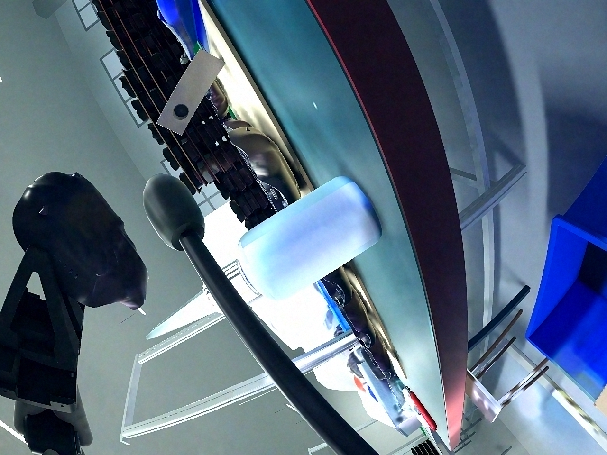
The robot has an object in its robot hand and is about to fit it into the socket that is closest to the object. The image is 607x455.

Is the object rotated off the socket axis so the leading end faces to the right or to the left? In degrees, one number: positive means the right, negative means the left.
-17
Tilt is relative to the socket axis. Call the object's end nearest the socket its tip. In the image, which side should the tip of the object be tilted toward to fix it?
Right
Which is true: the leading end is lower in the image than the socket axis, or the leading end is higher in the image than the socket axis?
higher
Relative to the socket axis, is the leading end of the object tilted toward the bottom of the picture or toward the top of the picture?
up
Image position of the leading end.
[159, 186]
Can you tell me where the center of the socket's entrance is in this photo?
[180, 112]
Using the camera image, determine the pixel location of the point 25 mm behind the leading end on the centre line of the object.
[182, 233]
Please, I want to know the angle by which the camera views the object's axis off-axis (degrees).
32
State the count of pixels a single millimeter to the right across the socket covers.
1.0
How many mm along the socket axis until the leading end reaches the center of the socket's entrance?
Unclear from nearly end-on: about 164 to 191 mm. A look from the side would help.
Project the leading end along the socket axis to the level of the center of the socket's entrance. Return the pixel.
[182, 110]
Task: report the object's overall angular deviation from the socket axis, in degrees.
20
